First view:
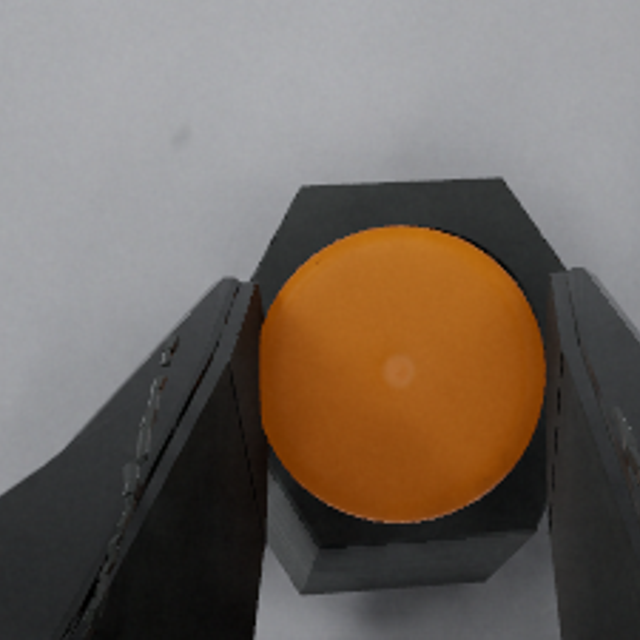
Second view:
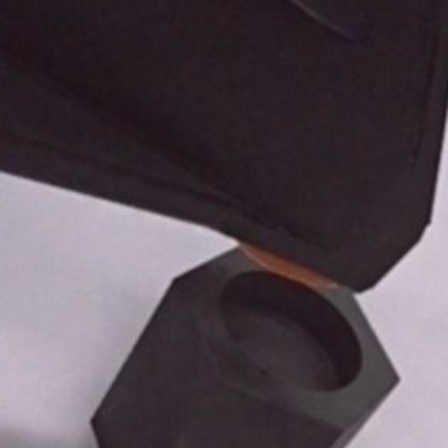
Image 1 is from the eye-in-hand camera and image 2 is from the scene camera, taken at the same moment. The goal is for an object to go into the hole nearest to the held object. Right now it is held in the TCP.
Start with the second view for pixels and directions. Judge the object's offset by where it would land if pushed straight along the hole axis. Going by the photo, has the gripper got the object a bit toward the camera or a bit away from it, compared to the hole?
A bit toward the camera, 1.9 mm.
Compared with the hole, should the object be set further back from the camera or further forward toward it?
Further back
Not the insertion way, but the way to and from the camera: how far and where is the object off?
1.9 mm too close to the camera
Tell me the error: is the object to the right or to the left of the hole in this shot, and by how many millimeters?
To the left, 5.3 millimeters
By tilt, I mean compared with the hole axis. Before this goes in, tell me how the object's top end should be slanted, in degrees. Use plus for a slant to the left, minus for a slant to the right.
-13°
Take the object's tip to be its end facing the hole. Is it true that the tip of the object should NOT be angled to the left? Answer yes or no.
no
